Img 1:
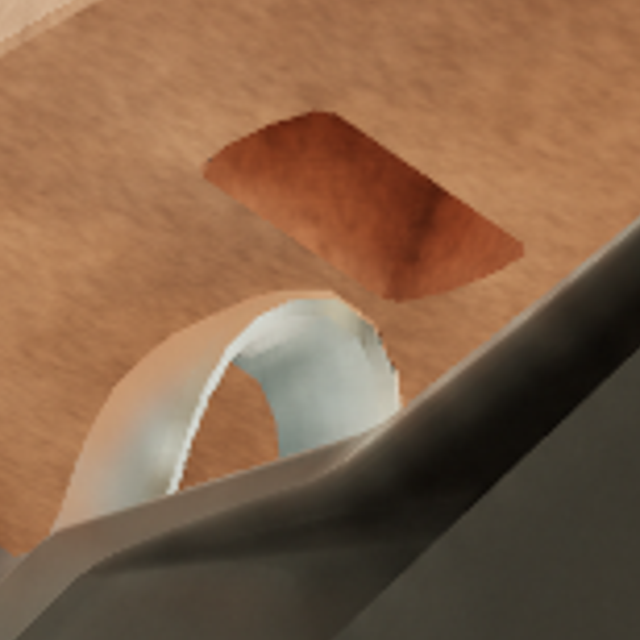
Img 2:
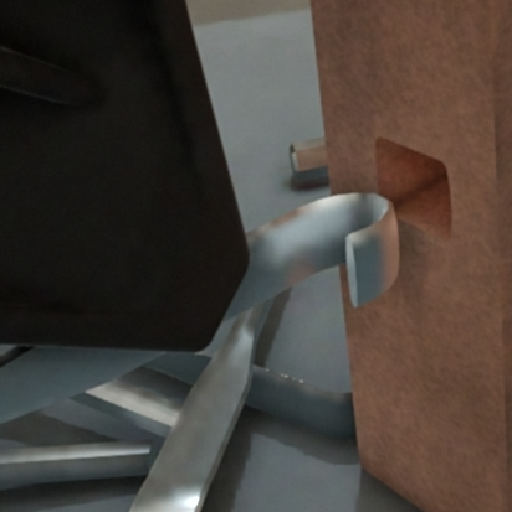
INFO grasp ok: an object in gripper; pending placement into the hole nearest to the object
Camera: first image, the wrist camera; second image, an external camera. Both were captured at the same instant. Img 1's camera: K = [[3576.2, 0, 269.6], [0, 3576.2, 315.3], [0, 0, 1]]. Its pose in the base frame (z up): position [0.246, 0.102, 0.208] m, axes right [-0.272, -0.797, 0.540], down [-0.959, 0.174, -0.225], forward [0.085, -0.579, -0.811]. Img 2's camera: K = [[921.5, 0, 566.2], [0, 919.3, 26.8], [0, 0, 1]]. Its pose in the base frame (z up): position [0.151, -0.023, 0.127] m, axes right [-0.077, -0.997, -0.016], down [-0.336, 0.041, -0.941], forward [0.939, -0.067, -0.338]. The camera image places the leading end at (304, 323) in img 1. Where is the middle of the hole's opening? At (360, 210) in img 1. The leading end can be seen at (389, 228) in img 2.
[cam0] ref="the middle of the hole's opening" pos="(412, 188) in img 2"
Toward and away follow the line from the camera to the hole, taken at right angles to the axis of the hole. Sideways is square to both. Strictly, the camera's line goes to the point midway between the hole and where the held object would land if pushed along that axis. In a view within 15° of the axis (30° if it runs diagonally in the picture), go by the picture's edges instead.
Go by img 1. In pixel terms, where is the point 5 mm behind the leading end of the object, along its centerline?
(269, 401)
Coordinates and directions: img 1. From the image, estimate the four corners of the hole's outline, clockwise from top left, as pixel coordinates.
(184, 165), (318, 101), (541, 256), (399, 310)
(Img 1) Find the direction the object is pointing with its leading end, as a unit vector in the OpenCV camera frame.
[0.36, -0.79, 0.50]
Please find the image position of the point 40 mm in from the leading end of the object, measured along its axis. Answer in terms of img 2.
(86, 378)
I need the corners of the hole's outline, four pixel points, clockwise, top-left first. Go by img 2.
(373, 133), (448, 163), (453, 244), (379, 210)
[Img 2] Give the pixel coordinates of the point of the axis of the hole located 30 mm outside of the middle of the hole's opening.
(222, 294)
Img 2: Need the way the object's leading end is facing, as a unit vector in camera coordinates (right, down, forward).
[0.66, -0.23, 0.72]
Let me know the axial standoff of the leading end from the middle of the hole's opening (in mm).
5.5 mm
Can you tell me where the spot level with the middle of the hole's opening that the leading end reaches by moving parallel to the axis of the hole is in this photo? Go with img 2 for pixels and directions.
(419, 211)
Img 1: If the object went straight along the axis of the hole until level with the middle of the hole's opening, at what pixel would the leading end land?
(338, 235)
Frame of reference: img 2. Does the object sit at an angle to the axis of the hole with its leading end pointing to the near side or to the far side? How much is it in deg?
near side, 2°
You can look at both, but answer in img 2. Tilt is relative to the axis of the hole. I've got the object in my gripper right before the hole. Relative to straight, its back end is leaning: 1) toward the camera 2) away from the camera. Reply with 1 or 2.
2
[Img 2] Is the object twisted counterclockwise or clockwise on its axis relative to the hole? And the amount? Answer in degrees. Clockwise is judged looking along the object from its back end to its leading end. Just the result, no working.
counterclockwise, 1°
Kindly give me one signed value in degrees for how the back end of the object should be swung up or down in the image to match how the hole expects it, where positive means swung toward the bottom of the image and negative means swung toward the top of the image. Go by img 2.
+4°
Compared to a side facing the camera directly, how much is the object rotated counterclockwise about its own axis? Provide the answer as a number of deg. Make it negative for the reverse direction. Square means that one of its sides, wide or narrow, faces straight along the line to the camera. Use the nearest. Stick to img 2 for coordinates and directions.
-35
